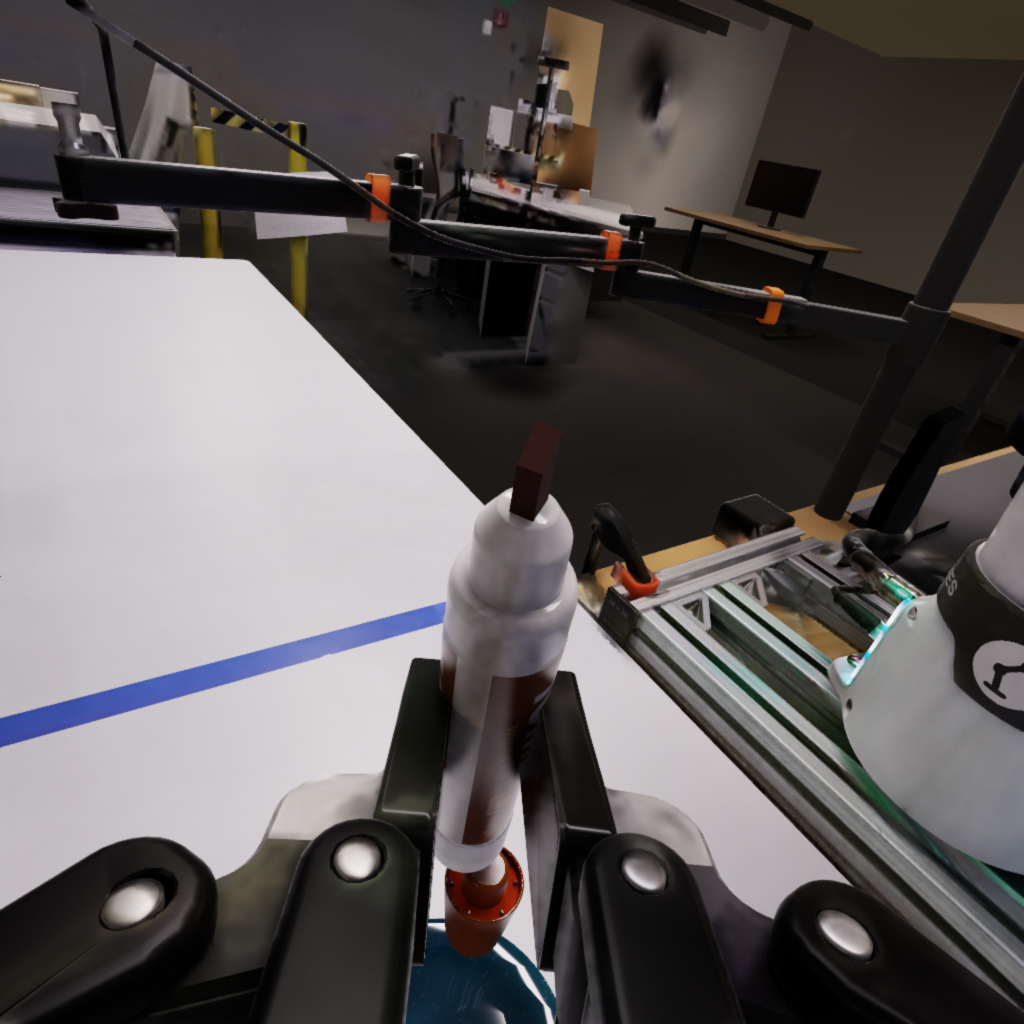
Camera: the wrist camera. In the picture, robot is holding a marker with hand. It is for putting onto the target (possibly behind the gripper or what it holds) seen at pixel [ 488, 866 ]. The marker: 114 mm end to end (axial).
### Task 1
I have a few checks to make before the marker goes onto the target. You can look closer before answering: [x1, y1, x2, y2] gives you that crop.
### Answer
[330, 710, 570, 950]
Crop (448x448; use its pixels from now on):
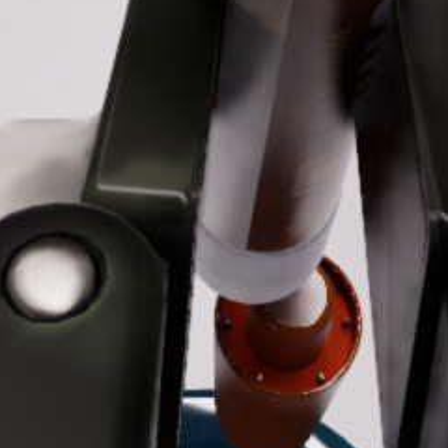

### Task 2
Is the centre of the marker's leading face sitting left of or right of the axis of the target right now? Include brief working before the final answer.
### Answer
Leading end at (255, 223), target at (295, 292)
Gap along the axis ≈ 7.4 mm
Pushed straight on, it lands at (248, 256)
Its miss has a component of 53.7 px left
Scale that way ≈ 7.99 px/mm
Offset = 53.7 / 7.99 = 6.7 mm
So: Left

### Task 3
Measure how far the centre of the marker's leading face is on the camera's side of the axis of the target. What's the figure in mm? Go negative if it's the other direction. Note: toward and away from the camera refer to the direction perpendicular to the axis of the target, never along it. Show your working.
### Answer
Leading end at (255, 223), target at (295, 292)
Gap along the axis ≈ 7.4 mm
Pushed straight on, it lands at (248, 256)
Its miss has a component of 22.7 px farther from the camera
Scale that way ≈ 7.9 px/mm
Offset = 22.7 / 7.9 = 2.9 mm
So: -2.9

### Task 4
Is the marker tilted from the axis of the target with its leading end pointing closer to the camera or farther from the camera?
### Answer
Farther
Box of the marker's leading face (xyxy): [181, 149, 327, 304]
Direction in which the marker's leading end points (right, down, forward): [-0.12, 0.71, 0.69]
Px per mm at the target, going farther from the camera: 8.1
